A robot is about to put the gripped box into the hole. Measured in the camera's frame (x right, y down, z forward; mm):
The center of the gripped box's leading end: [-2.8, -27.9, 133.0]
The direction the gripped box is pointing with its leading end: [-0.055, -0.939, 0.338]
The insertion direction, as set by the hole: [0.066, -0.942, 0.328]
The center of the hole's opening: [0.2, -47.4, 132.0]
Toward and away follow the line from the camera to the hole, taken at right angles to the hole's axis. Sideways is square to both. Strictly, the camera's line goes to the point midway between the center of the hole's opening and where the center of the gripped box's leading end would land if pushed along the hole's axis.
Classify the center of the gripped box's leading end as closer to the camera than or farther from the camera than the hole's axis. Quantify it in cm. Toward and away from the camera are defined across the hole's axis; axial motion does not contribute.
Farther, 0.74 cm
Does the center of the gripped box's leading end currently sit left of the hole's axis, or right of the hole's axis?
Left
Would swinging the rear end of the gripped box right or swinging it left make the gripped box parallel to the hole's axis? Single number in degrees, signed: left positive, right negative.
+7
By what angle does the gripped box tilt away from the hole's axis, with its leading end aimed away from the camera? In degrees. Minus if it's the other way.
+1
